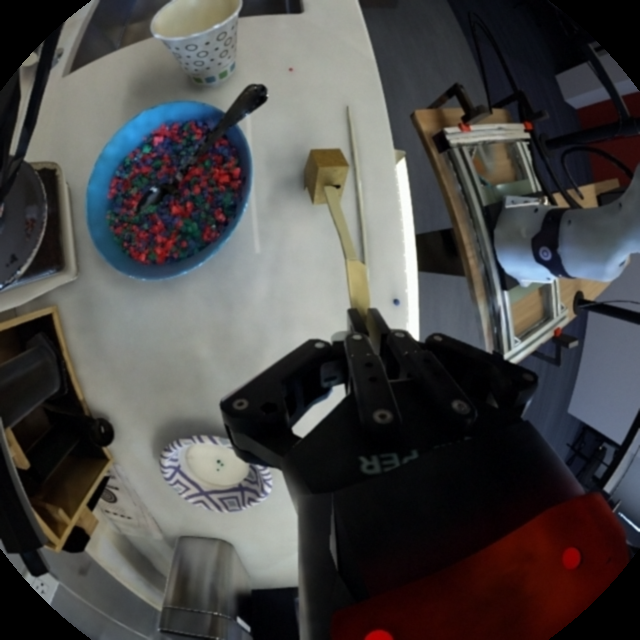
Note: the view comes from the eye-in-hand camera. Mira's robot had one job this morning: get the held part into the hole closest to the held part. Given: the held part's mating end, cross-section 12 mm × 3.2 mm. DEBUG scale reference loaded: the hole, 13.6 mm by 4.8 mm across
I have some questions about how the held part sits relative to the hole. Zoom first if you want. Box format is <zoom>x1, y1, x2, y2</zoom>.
<zoom>280, 150, 380, 250</zoom>
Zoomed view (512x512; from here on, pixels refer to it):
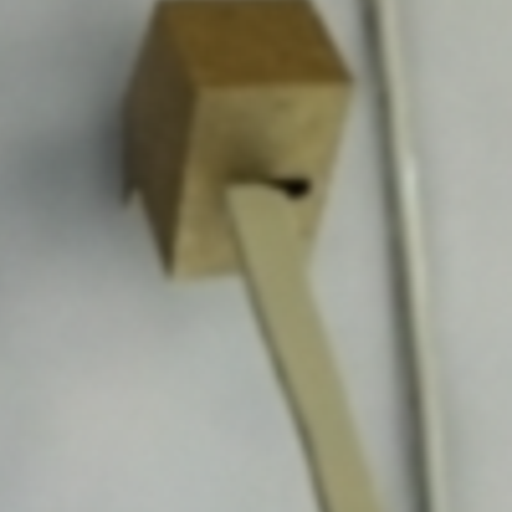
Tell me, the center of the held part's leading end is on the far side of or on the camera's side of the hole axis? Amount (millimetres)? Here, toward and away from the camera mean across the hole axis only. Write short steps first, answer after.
Leading end at (250, 186), hole at (271, 190)
Gap along the axis ≈ 2.1 mm
Pushed straight in, it lands at (247, 179)
Its miss has a component of 18.7 px towards the camera
Scale that way ≈ 3.86 px/mm
Offset = 18.7 / 3.86 = 4.8 mm
=> camera's side, 4.8 mm
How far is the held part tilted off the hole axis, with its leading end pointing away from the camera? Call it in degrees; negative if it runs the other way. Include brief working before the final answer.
If it were straight, the held part would be seen about 45° from end-on
It's seen about 41° from end-on
Its rear end leans 45 - 41 = 4° towards the camera, so its leading end points away from the camera
=> 4
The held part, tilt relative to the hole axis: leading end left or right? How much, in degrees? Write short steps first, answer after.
Leading end at (250, 186)
50 mm back along its center line: (301, 393)
If it were straight, that would be at (333, 398)
The difference has a component of 28.1 px left
At about 6.46 px/mm, that's 28.1 / 6.46 = 4.3 mm
Its rear end leans asin(4.3 / 50) = 5° that way, so its leading end points right
=> right, 5°
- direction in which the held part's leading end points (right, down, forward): [-0.13, -0.92, 0.37]
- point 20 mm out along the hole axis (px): (303, 266)
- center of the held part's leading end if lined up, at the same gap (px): (274, 197)
